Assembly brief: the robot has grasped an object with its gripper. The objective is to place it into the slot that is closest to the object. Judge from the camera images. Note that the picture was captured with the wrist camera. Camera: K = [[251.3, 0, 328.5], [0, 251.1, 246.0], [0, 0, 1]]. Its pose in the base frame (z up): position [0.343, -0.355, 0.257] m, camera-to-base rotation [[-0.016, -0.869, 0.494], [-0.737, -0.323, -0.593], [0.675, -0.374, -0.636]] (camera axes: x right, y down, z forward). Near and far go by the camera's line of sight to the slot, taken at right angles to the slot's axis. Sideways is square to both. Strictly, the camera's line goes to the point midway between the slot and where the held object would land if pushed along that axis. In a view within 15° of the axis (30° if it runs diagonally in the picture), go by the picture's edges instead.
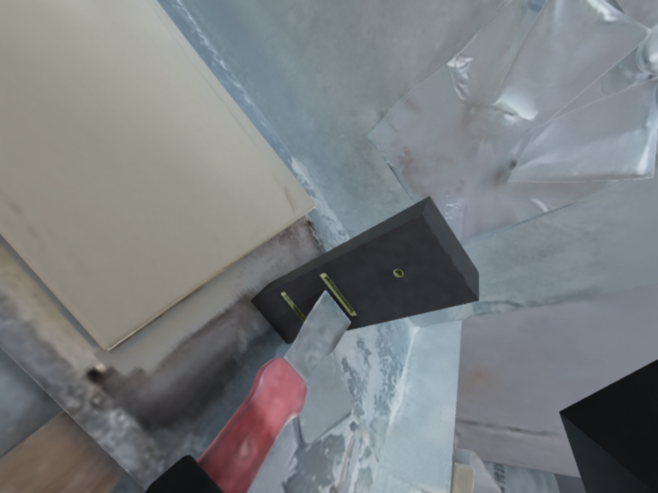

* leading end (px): [338, 305]
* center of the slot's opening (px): [338, 295]
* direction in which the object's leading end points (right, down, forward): [0.46, -0.47, 0.75]
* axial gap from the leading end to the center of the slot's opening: 5.5 mm
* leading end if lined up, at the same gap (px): [335, 300]
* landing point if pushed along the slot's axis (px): [341, 300]
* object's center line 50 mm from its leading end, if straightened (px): [299, 366]

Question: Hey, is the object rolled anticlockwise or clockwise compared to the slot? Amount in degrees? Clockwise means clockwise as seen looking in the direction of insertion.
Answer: anticlockwise, 3°

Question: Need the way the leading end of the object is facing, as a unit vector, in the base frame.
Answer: [0.78, -0.63, 0.01]

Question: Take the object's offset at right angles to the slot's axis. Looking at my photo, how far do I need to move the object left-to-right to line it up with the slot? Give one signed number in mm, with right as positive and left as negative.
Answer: -4.0 mm

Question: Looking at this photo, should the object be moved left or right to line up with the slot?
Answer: It should be moved left.

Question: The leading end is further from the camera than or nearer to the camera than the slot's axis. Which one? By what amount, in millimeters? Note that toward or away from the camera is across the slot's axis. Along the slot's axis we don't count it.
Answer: further, 3.0 mm

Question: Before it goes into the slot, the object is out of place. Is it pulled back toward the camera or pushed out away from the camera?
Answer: Pushed out

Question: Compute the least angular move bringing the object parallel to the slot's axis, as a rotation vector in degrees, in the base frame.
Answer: [0, 0, 1]
